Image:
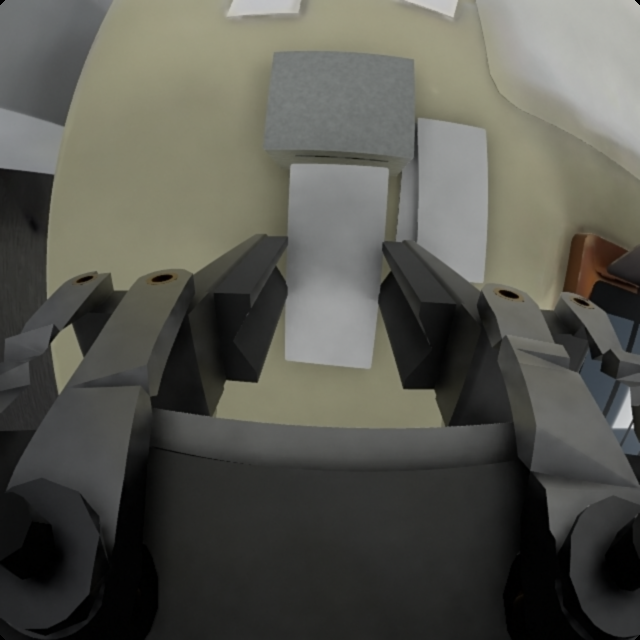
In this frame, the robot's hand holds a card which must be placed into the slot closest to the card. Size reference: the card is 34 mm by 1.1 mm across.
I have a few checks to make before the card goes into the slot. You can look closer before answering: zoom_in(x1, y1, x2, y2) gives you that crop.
zoom_in(140, 110, 450, 420)
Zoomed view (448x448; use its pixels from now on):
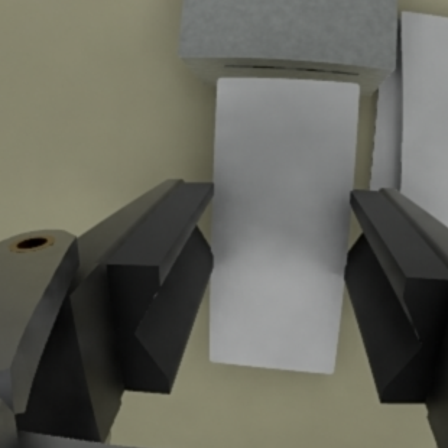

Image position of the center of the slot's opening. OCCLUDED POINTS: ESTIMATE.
(291, 68)

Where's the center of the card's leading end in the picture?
(288, 79)

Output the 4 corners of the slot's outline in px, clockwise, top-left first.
(222, 65), (360, 73), (359, 75), (224, 67)

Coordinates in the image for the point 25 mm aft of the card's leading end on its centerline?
(282, 180)

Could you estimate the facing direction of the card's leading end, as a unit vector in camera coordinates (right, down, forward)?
[0.05, -0.95, -0.31]

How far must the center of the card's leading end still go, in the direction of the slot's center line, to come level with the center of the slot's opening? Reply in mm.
4.8 mm

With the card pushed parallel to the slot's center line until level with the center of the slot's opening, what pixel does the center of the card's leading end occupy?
(289, 60)

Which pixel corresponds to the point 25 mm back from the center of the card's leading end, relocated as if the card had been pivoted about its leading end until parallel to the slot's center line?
(281, 180)

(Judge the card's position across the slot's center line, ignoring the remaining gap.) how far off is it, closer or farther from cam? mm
closer, 7.3 mm

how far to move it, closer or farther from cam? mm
farther, 7.3 mm

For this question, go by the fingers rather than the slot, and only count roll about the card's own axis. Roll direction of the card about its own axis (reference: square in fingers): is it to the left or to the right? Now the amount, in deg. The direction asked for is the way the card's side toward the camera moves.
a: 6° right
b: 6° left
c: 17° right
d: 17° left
b

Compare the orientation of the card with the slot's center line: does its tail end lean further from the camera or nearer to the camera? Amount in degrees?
3° further

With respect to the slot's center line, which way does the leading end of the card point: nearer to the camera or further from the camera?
Nearer

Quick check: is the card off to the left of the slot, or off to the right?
It's off to the left.

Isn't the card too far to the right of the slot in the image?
No
